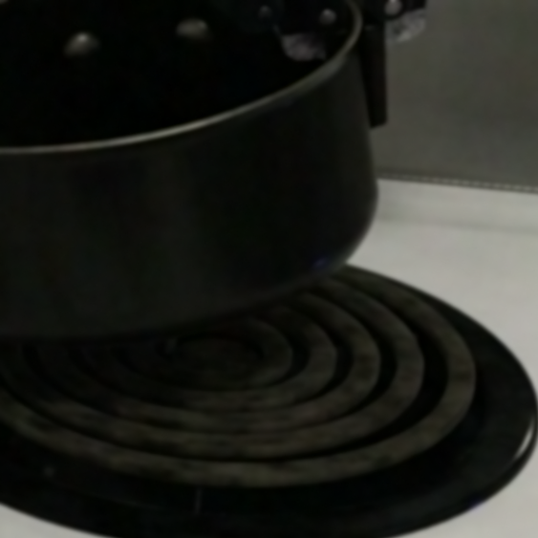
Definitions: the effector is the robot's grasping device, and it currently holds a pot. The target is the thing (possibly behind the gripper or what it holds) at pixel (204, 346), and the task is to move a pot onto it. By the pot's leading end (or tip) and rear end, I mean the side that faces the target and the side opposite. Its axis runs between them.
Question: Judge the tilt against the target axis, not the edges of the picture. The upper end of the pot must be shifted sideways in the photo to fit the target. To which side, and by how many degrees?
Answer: Right, 13°
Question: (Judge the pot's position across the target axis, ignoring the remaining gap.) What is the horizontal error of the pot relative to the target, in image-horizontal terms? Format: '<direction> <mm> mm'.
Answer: left 17.1 mm
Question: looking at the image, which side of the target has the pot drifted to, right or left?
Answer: left
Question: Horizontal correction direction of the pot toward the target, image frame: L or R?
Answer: R
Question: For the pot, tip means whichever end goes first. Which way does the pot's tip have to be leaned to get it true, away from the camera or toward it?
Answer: Away
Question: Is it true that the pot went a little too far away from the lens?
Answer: No
